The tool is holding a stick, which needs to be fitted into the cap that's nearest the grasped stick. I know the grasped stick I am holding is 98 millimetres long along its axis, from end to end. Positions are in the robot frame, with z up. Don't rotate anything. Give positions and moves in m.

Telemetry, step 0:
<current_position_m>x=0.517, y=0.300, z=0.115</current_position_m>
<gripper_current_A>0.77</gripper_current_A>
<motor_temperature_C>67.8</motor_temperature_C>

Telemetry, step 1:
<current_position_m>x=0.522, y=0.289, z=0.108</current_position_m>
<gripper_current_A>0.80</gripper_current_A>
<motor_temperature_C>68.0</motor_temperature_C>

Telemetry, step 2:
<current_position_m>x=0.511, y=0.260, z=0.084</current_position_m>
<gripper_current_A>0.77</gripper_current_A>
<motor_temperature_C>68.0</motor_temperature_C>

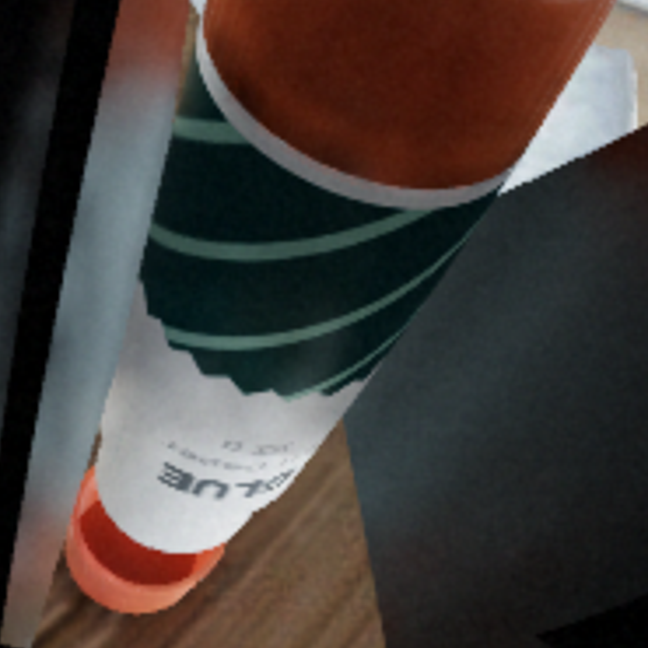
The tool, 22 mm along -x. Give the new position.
x=0.489, y=0.260, z=0.084
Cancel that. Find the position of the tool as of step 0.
x=0.517, y=0.300, z=0.115
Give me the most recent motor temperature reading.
68.0 C
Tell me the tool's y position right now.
0.260
